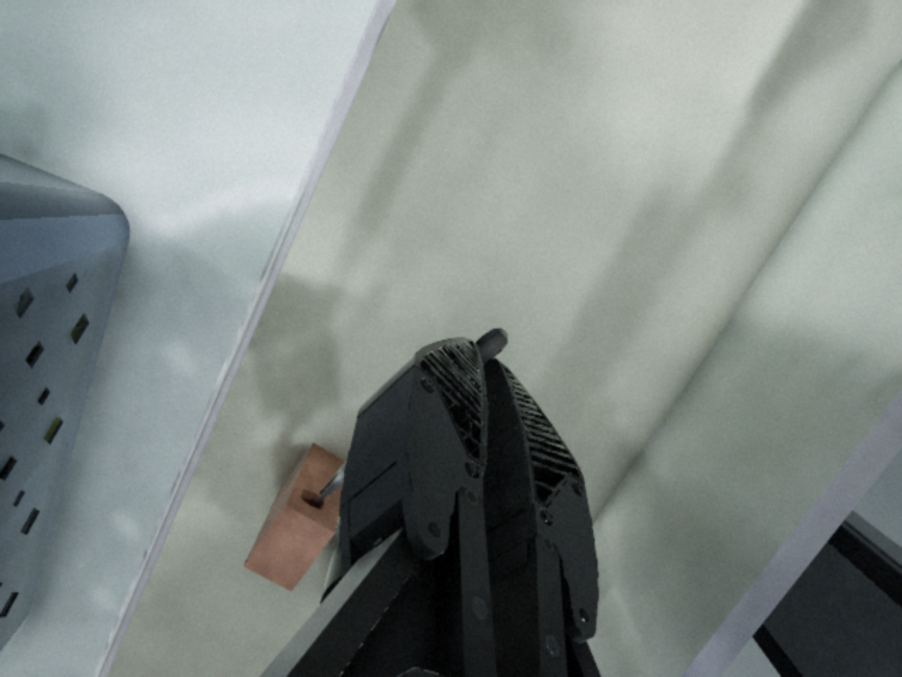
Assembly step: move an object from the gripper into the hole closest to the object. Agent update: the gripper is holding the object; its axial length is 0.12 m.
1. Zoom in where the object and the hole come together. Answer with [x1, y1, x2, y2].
[280, 400, 430, 550]
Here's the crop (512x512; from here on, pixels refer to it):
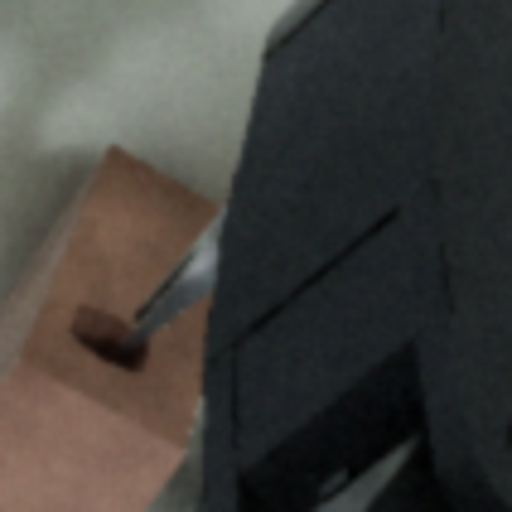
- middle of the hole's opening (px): [110, 338]
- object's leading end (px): [129, 332]
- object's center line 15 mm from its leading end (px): [193, 275]
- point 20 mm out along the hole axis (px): [190, 225]
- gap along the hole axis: 2.5 mm
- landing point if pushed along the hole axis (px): [119, 346]
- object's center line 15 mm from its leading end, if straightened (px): [190, 248]

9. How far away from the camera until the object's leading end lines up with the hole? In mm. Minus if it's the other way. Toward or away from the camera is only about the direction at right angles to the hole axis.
0.4

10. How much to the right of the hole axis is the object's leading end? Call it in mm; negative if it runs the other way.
1.6

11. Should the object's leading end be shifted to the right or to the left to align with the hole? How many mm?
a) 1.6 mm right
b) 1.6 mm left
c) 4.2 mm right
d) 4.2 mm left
b

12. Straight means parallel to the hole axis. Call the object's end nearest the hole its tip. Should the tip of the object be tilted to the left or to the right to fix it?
The tip should be tilted to the right.

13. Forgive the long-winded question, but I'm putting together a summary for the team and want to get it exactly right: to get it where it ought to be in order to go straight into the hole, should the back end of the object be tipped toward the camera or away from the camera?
Away

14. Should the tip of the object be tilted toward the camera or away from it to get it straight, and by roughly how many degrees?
Toward the camera, 15°
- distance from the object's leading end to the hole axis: 1.7 mm
